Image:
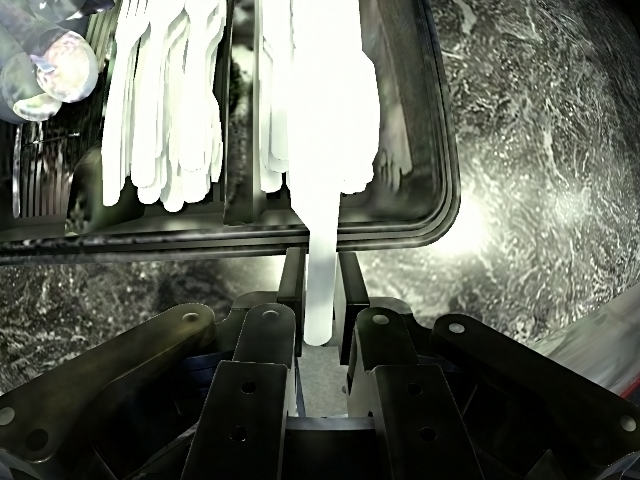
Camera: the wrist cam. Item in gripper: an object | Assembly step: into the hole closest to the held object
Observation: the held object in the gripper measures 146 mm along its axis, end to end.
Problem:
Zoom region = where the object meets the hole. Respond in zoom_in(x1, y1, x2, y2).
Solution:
zoom_in(250, 260, 390, 400)
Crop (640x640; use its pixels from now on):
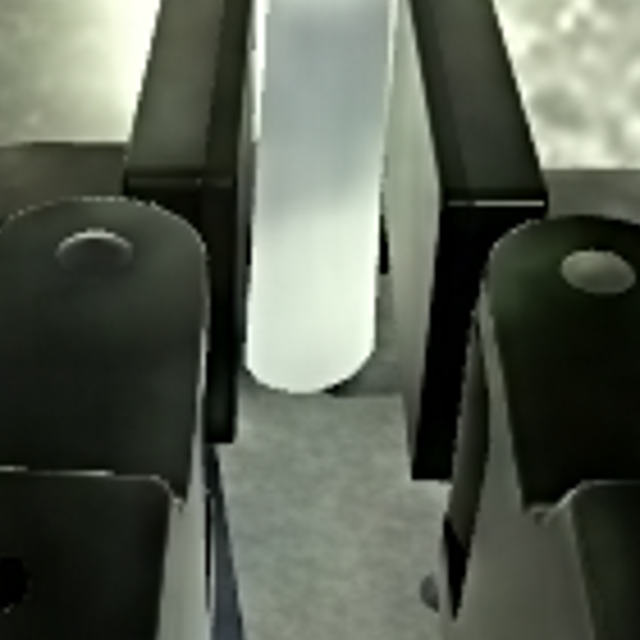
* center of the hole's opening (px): (391, 377)
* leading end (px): (309, 386)
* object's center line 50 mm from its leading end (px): (314, 46)
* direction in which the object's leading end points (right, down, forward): [-0.01, 0.77, 0.63]
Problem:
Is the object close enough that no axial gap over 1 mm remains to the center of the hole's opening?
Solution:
yes
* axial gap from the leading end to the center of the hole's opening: 0.4 mm
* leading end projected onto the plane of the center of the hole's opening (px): (309, 388)
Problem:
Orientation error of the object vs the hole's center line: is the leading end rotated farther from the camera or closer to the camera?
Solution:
farther
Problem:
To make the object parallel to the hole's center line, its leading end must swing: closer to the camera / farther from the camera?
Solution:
closer
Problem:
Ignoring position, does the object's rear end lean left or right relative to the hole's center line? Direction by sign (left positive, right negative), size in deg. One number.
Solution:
1
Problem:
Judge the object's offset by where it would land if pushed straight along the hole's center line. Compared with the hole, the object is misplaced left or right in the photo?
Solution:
Left
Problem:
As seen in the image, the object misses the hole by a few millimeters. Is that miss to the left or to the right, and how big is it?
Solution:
To the left, 8.5 mm
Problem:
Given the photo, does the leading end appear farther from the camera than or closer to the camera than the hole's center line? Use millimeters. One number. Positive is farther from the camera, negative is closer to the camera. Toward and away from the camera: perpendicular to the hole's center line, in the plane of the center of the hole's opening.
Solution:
-2.2
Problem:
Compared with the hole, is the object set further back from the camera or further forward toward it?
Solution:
Further forward
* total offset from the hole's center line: 8.8 mm
